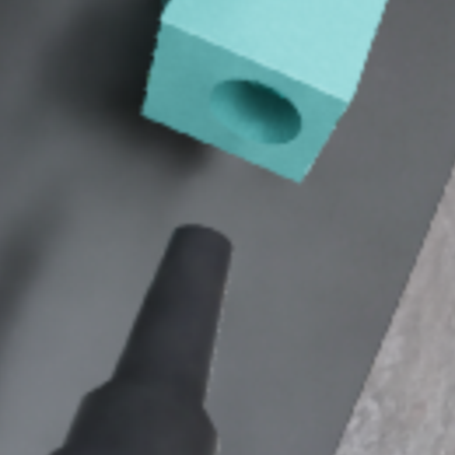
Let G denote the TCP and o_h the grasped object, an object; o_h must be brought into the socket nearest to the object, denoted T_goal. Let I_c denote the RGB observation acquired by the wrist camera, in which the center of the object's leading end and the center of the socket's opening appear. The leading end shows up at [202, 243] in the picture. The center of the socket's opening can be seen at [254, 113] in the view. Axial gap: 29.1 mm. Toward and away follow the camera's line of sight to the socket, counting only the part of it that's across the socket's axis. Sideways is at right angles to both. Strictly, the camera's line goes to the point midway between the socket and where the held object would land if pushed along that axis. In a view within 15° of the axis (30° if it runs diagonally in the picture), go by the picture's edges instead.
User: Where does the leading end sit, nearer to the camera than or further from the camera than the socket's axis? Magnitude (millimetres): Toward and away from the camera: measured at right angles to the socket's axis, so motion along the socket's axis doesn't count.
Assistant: nearer, 4.3 mm
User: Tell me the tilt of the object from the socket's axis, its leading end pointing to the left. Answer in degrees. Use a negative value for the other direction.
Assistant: 5
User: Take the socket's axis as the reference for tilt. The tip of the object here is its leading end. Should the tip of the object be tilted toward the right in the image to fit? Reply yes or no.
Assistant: yes
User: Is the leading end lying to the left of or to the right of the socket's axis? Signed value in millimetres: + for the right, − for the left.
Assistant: 0.4
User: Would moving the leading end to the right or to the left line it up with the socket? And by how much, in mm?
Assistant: left, 0.4 mm
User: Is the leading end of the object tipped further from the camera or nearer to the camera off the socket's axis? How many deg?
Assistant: further, 6°
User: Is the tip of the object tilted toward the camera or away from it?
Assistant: away
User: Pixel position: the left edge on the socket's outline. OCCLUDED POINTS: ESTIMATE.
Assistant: [209, 93]
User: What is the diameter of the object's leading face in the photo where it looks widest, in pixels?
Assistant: 66 px
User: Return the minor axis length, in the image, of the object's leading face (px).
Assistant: 34 px
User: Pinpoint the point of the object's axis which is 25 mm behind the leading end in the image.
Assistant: [159, 393]
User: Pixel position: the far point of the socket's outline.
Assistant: [244, 137]
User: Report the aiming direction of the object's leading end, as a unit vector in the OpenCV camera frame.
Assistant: [0.14, -0.77, 0.62]
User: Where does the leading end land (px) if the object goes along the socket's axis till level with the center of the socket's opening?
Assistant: [262, 101]
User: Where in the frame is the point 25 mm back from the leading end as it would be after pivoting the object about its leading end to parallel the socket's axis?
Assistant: [142, 392]
